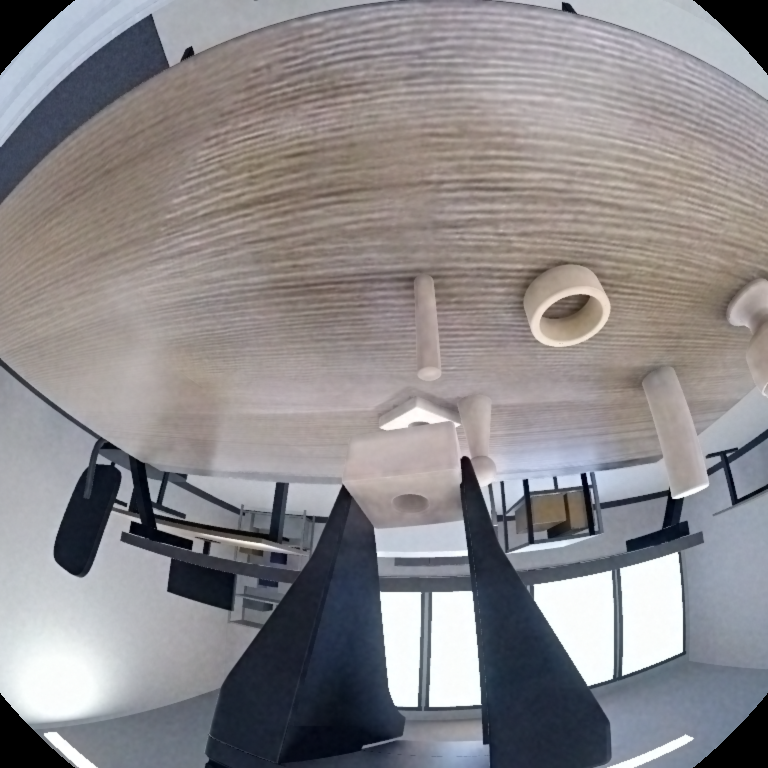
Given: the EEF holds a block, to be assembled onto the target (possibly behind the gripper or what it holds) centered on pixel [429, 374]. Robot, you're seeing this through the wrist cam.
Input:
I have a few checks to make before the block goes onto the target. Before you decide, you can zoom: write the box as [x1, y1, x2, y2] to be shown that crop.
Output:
[280, 270, 550, 540]
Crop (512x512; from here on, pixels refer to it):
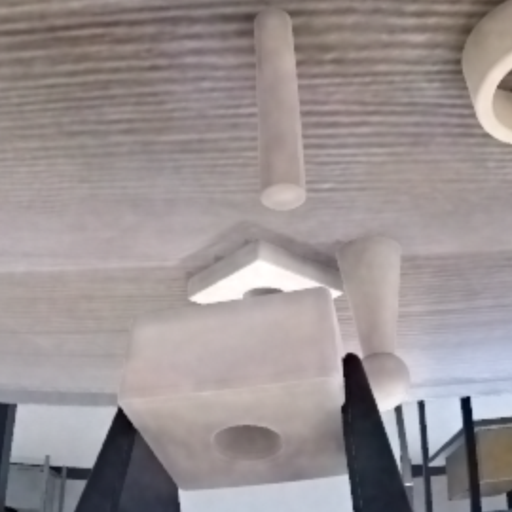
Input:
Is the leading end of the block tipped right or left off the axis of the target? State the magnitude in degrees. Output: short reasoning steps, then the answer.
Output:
Leading end at [249, 358]
10 mm back along its center line: [248, 411]
If it were straight, that would be at [249, 419]
The difference has a component of 0.2 px left
At about 6.65 px/mm, that's 0.2 / 6.65 = 0.0 mm
Its rear end leans asin(0.0 / 10) = 0° that way
Answer: 0 degrees
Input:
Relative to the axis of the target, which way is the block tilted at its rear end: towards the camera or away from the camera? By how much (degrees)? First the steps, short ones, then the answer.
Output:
If it were straight, the block would be seen about 70° from end-on
It's seen about 53° from end-on
Its rear end leans 70 - 53 = 17° towards the camera, so its leading end points away from the camera
Answer: 17 degrees towards
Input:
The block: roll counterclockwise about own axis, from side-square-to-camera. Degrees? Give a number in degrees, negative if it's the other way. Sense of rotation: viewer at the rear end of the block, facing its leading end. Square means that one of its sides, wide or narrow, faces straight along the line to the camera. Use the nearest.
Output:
14
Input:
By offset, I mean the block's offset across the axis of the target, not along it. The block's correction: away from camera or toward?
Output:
Away from the camera.
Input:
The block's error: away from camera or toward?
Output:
Toward the camera.
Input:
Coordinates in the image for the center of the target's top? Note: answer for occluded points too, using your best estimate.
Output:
[282, 198]
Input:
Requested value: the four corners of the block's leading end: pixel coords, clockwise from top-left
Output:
[128, 313], [330, 281], [353, 394], [186, 415]
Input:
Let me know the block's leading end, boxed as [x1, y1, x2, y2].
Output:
[128, 281, 353, 415]
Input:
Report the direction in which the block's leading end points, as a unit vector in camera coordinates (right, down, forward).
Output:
[0.07, -0.64, 0.76]
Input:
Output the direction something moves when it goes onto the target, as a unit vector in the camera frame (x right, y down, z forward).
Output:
[0.03, -0.84, 0.54]
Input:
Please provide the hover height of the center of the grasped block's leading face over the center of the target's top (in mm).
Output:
32.1
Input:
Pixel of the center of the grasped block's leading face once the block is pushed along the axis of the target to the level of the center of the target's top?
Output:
[248, 190]
